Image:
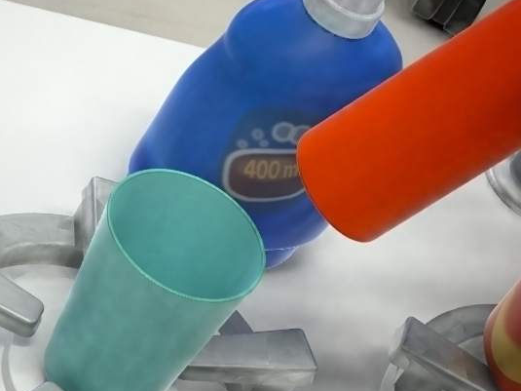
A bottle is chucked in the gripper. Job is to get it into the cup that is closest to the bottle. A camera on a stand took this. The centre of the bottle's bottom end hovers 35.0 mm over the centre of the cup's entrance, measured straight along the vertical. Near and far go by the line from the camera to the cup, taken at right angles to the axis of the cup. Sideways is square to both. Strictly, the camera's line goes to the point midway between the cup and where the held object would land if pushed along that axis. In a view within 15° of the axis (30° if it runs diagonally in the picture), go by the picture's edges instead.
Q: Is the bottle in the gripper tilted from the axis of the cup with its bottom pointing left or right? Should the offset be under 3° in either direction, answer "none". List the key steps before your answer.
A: Bottom at (337, 187)
50 mm back along its center line: (480, 97)
If it were straight, that would be at (422, 61)
The difference has a component of 69.4 px right
At about 3.85 px/mm, that's 69.4 / 3.85 = 18.0 mm
Its upper end leans asin(18.0 / 50) = 21° that way, so its bottom points left
Answer: left

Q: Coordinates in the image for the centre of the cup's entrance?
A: (187, 233)

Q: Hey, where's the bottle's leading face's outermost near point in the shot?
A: (322, 219)

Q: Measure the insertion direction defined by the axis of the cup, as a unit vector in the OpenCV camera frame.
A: [-0.40, 0.65, 0.65]

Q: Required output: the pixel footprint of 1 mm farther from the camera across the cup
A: 2.4

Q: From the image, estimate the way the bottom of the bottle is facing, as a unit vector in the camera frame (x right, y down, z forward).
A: [-0.72, 0.47, 0.52]

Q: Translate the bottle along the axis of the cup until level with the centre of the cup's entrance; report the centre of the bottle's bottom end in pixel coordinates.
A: (283, 268)
